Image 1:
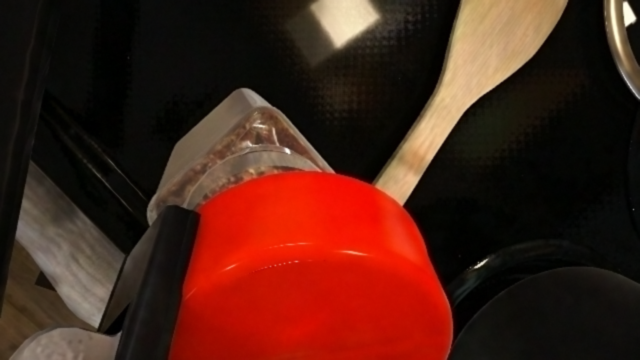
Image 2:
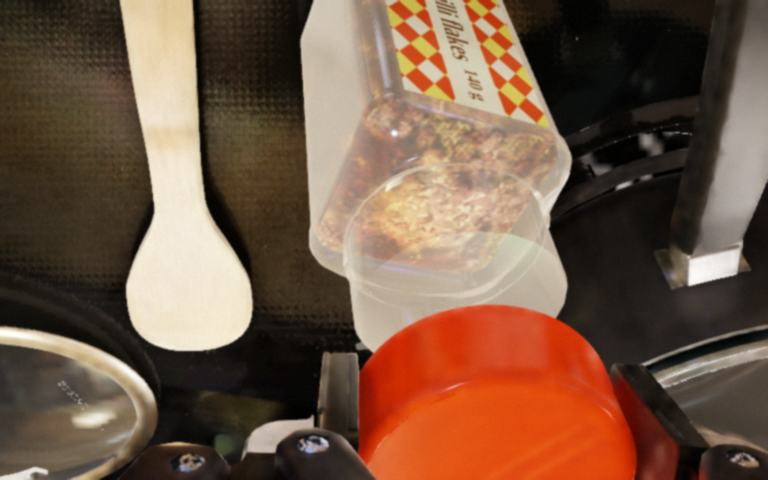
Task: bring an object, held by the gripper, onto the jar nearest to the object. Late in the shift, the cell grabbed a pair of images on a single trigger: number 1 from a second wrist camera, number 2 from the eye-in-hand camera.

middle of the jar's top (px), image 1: x=273, y=256
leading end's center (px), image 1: x=298, y=279
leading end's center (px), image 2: x=479, y=414
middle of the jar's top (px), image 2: x=460, y=308
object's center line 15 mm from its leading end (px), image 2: x=489, y=463
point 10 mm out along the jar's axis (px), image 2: x=468, y=342
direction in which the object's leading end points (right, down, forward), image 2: [-0.03, -0.46, 0.89]
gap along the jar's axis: 25.3 mm
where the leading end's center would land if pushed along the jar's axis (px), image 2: x=458, y=322
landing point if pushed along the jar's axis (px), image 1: x=283, y=239
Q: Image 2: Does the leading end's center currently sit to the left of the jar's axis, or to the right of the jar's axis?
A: left
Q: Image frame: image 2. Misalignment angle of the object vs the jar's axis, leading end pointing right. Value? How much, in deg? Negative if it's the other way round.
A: 1
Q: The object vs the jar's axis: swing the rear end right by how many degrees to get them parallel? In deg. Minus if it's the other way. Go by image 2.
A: 1
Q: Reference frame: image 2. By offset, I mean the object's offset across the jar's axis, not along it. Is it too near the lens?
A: No
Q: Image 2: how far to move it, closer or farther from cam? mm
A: closer, 5.2 mm
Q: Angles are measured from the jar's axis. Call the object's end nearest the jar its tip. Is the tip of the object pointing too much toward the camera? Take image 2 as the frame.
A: No
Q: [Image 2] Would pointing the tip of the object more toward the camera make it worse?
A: No
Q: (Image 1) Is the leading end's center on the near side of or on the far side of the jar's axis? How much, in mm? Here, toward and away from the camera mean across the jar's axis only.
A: near side, 3.7 mm
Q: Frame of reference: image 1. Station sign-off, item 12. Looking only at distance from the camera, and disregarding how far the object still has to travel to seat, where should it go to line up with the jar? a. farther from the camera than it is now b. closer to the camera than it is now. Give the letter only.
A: a
